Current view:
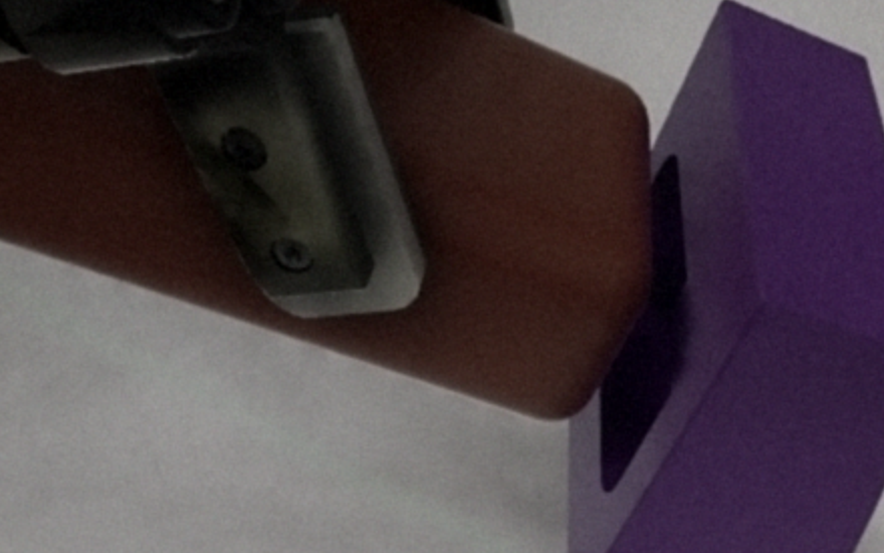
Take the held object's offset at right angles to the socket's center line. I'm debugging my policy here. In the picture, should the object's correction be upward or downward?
Downward
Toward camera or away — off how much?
3.5 mm toward the camera.
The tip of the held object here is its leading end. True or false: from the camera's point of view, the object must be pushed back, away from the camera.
True
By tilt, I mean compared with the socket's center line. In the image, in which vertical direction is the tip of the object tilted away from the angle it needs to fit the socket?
Down
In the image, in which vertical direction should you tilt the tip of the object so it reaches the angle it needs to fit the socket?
Up
